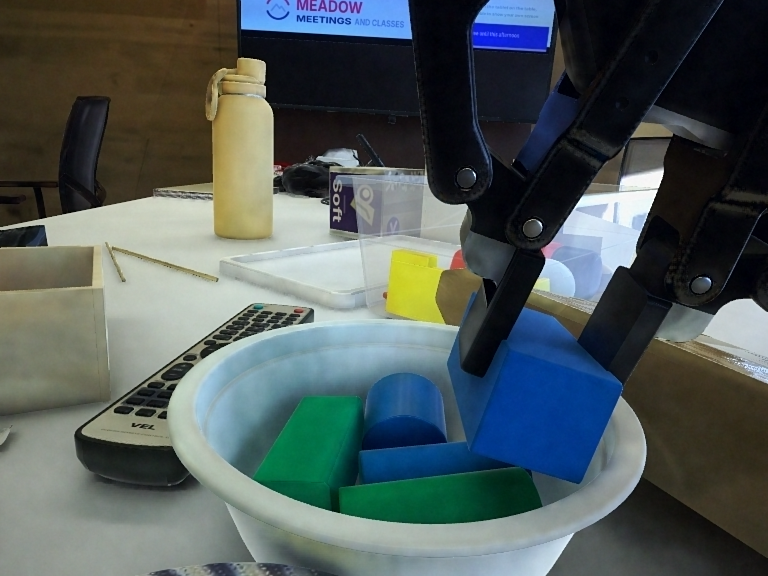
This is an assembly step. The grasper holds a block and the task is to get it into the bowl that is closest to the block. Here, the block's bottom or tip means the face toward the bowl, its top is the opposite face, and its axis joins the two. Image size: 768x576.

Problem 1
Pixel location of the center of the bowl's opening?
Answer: (405, 388)
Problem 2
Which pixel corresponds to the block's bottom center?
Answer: (501, 414)
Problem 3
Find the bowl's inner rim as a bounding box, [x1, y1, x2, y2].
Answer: [196, 325, 614, 522]
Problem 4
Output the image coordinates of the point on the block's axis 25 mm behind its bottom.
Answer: (530, 341)
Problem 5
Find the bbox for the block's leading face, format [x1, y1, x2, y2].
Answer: [445, 364, 580, 487]
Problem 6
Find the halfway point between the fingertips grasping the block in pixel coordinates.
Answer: (526, 377)
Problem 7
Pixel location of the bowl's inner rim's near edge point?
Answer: (367, 517)
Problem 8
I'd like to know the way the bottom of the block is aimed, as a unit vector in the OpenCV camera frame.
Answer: [-0.30, 0.93, 0.23]
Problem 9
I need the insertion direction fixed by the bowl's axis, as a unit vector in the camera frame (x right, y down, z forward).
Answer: [-0.06, 0.97, 0.25]
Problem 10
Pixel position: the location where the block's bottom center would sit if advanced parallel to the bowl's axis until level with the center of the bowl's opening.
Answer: (499, 426)
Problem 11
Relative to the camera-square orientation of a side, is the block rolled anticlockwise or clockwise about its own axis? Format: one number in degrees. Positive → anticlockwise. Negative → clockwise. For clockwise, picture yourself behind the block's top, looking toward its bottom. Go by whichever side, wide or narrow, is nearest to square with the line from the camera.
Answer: 20
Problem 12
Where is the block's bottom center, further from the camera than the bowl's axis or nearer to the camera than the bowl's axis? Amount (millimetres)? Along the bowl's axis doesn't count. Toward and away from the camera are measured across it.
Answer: Nearer, 18.8 mm
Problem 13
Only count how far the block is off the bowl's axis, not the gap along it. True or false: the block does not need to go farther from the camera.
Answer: False
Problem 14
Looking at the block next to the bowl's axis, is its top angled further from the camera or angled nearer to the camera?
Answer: Further
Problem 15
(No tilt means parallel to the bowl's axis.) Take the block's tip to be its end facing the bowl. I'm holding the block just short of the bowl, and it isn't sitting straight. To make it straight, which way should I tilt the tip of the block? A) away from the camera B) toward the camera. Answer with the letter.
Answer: A
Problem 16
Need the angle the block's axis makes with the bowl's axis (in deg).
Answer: 14 degrees
